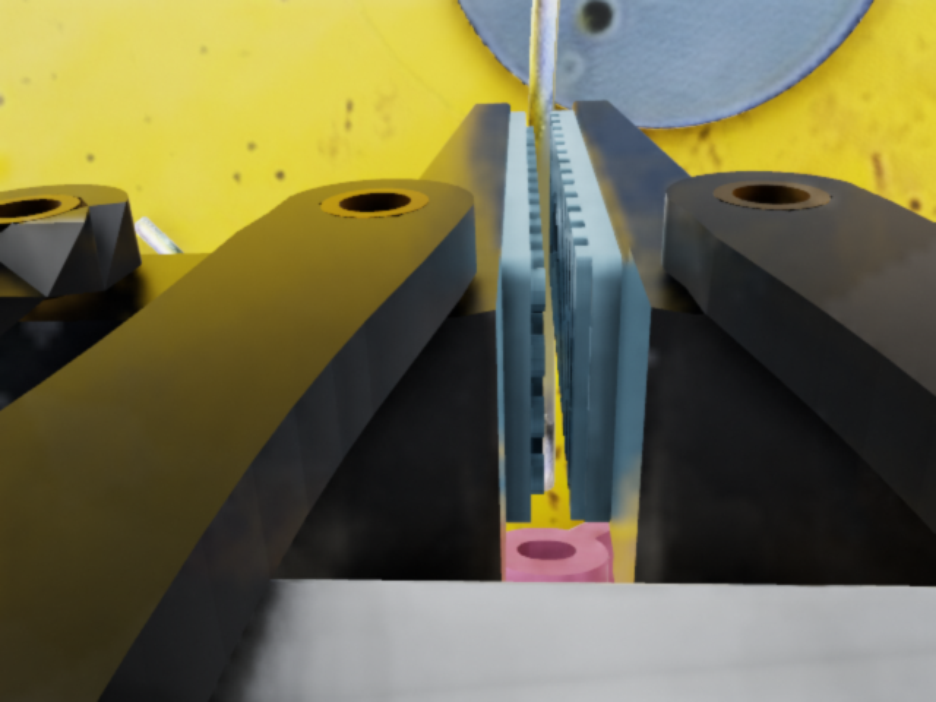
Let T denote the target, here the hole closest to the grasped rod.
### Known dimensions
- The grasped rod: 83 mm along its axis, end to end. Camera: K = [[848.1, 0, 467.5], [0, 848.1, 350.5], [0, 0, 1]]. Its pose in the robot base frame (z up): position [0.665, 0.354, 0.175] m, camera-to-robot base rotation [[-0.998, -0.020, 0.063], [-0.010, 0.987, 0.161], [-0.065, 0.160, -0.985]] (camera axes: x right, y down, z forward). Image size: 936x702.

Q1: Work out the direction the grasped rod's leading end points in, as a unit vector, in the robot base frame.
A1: [-0.01, 0.96, -0.27]

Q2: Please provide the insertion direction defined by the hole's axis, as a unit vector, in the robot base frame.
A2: [0.00, 1.00, 0.00]

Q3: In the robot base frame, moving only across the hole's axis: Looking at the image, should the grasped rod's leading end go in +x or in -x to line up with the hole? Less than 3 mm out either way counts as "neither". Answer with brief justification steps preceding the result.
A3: Move right ≈ 0.7 mm, along [-1.00, 0.00, 0.03]
Move away from the camera ≈ -3.8 mm, along [-0.03, 0.00, -1.00]
x: 0.7 × -1.0 + -3.8 × -0.03 = -0.6 mm
Final answer: neither

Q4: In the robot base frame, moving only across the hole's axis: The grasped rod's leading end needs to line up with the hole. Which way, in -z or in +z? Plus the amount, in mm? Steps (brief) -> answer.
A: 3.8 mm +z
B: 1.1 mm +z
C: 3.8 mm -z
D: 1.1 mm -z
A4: Move right ≈ 0.7 mm, along [-1.00, 0.00, 0.03]
Move away from the camera ≈ -3.8 mm, along [-0.03, 0.00, -1.00]
z: 0.7 × 0.03 + -3.8 × -1.0 = 3.8 mm
Final answer: A

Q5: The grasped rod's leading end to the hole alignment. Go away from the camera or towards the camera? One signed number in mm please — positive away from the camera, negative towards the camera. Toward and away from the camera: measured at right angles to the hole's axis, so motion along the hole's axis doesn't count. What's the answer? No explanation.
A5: -3.8

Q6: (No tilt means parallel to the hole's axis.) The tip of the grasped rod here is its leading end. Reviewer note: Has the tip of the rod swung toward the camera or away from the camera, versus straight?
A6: The tip has swung 16° away from the camera.
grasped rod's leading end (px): (543, 486)
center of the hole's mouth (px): (546, 549)
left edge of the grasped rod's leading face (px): (532, 486)
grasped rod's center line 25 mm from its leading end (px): (546, 341)
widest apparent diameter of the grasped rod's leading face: 21 px
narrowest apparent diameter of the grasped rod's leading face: 12 px
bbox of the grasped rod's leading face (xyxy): [533, 480, 554, 492]
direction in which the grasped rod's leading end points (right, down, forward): [0.02, 0.91, 0.42]

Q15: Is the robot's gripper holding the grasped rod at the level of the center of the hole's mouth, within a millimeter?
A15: no
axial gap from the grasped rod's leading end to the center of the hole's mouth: 9.0 mm
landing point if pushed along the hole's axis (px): (542, 540)
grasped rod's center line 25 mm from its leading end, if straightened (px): (547, 329)
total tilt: 16°
